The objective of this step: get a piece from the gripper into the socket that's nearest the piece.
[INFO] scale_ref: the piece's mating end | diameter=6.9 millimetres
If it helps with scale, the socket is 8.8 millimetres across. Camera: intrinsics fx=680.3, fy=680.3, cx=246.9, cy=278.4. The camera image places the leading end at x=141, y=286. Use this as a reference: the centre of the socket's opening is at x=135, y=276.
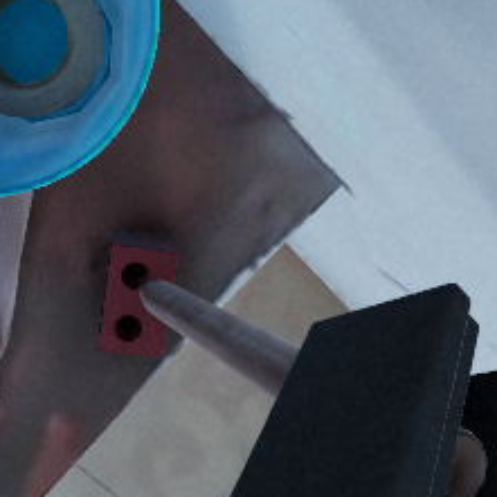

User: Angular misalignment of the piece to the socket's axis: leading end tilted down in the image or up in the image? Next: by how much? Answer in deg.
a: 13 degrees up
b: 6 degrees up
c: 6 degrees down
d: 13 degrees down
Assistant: c
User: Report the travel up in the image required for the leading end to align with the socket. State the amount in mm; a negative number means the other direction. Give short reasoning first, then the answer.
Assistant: Leading end at x=141, y=286, socket at x=135, y=276
Gap along the axis ≈ 8.9 mm
Pushed straight in, it lands at x=140, y=279
Its miss has a component of 3.3 px down in the image
Scale that way ≈ 3.09 px/mm
Offset = 3.3 / 3.09 = 1.1 mm
Answer: 1.1
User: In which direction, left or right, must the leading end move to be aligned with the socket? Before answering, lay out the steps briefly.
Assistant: Leading end at x=141, y=286, socket at x=135, y=276
Gap along the axis ≈ 8.9 mm
Pushed straight in, it lands at x=140, y=279
Its miss has a component of 5.0 px right
Scale that way ≈ 3.23 px/mm
Offset = 5.0 / 3.23 = 1.5 mm
Answer: left
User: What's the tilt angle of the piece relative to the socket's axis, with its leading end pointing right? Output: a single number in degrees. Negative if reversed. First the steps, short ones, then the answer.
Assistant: Leading end at x=141, y=286
50 mm back along its center line: x=194, y=318
If it were straight, that would be at x=147, y=343
The difference has a component of 48.8 px right
At about 4.31 px/mm, that's 48.8 / 4.31 = 11.3 mm
Its tail end leans asin(11.3 / 50) = 13° that way, so its leading end points left
Answer: -13
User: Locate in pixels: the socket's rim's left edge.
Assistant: x=121, y=276
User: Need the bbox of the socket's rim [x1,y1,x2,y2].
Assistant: [121, 262, 149, 289]
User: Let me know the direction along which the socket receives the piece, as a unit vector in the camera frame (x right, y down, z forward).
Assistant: [-0.18, -0.25, 0.95]
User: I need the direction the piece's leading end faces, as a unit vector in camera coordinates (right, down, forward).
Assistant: [-0.39, -0.14, 0.91]
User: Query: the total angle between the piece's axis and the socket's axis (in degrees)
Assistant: 14
